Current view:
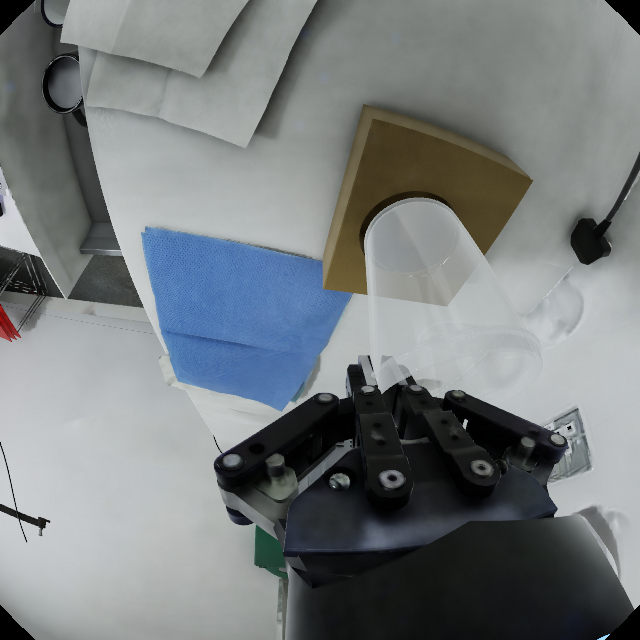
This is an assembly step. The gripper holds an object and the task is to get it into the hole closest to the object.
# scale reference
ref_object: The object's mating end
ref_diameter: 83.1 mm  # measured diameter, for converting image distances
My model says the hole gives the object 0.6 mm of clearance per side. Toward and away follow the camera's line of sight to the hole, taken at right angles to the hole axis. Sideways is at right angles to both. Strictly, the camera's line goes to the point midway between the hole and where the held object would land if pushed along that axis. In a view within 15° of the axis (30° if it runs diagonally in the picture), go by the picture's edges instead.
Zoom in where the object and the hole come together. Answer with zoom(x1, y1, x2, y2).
zoom(240, 90, 600, 450)
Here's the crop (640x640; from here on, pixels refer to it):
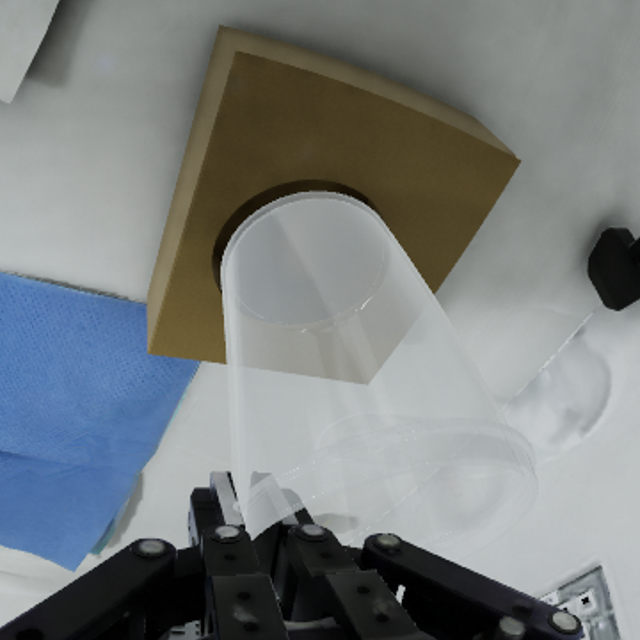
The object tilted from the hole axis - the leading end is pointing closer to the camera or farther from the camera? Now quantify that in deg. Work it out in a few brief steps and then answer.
If it were straight, the object would be seen about 41° from end-on
It's seen about 41° from end-on
Its rear end leans 41 - 41 = 0°
Final answer: 0°
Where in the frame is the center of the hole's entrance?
(303, 259)
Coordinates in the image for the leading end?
(308, 266)
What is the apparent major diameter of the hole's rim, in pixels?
181
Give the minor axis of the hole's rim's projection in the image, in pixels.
141
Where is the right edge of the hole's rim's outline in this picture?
(388, 232)
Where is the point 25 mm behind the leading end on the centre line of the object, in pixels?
(321, 303)
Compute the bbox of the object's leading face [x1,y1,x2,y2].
[220, 189, 390, 329]
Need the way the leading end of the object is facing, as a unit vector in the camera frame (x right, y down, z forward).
[0.00, -0.80, 0.60]
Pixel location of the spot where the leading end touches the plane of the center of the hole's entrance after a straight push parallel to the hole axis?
(305, 257)
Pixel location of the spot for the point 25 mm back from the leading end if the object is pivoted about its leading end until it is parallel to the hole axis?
(321, 304)
